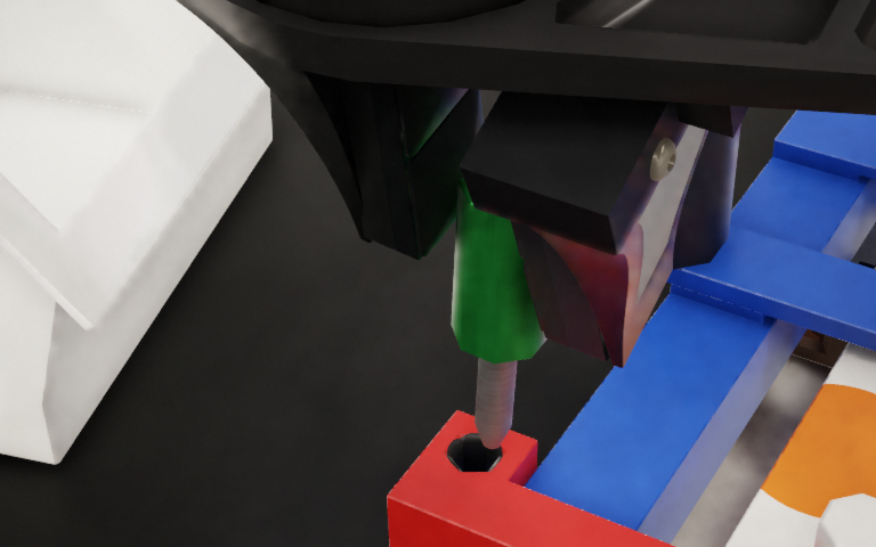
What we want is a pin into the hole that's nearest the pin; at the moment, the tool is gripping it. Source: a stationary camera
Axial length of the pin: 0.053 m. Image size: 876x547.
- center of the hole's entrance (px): (475, 452)
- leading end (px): (491, 443)
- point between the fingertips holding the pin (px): (511, 256)
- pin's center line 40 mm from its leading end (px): (505, 253)
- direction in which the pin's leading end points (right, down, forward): [-0.03, 0.76, 0.64]
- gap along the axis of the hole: 10 mm

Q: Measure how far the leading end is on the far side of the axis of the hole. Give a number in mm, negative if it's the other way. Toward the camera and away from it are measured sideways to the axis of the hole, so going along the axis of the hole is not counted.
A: -8

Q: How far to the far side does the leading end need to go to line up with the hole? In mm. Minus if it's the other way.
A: 8

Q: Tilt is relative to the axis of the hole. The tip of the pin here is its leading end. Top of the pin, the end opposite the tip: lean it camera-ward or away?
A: Away

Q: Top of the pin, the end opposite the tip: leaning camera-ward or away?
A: Camera-ward
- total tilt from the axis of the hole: 3°
